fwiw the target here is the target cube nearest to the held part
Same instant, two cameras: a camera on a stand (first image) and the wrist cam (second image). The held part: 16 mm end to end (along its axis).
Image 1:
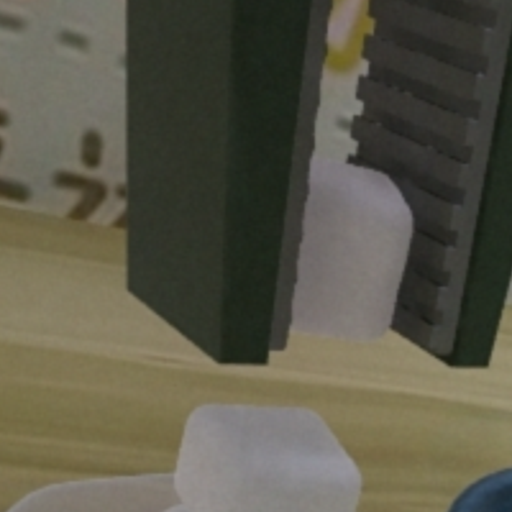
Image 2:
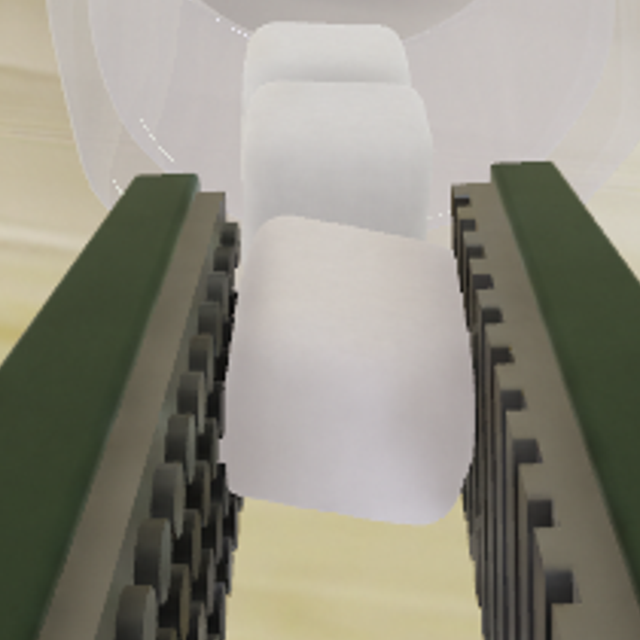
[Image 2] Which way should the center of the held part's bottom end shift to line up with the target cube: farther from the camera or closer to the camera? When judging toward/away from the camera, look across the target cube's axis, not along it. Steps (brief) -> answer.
Image 2: leading end at (350, 292), target cube at (337, 222)
Image 1: leading end at (303, 318), target cube at (279, 432)
Let g be the gap along the axis, d the offset away from image 2's camera, and s the offset to the right in image 2
s ≈ 0.7 mm
In image 2 it looks 5.0 mm out along the axis: 0.52 g + 0.86 d - 0.01 s = 5.0
In image 1 it looks 12.7 mm out along the axis: 0.89 g - 0.39 d + 0.24 s = 12.7
Solving: g = 13.1 mm, d = -2.1 mm
Answer: Farther
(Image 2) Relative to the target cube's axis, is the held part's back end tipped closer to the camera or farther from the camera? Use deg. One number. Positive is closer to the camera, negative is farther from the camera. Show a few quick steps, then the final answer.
If it were straight, the held part would be seen about 34° from end-on
It's seen about 33° from end-on
Its back end leans 34 - 33 = 1° closer to the camera, so its leading end points farther from the camera
Answer: 1
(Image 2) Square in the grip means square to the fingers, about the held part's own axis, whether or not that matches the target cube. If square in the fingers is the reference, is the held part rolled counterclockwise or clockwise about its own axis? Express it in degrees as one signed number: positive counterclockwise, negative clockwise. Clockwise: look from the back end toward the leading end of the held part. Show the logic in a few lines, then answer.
Across its leading end, its midline runs from (245, 271) to (452, 312)
Square in the fingers, that would run from (243, 296) to (456, 288)
So it's rolled about 15° clockwise
Answer: -15
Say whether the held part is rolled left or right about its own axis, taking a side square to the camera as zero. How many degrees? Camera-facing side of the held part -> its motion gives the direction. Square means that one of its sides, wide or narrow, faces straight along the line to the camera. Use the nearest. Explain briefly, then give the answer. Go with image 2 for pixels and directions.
Across its leading end, its midline runs from (245, 271) to (452, 312)
Square to the camera, that would run from (243, 294) to (456, 290)
So it's rolled about 14° right
Answer: Right, 14°
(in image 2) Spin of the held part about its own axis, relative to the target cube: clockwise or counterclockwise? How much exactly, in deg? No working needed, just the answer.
Clockwise, 10°
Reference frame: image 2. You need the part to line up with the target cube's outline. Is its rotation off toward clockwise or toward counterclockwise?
It's off toward clockwise.
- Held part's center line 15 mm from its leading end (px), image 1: (331, 183)
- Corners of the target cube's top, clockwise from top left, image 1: (192, 394), (317, 402), (367, 470), (236, 467)
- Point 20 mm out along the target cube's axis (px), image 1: (321, 268)
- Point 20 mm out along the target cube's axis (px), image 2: (343, 377)
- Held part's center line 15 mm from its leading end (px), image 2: (351, 431)
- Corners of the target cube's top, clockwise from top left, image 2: (251, 138), (432, 144), (418, 301), (245, 297)
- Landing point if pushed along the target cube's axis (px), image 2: (345, 200)
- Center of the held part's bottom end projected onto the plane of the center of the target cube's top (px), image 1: (277, 423)
